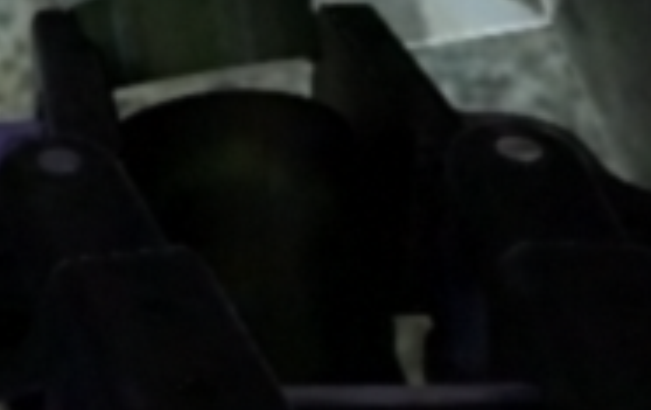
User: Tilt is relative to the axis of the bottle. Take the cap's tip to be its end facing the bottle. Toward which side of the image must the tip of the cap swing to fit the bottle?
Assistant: Left
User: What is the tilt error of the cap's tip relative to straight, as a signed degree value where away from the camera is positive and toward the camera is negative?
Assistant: +27°
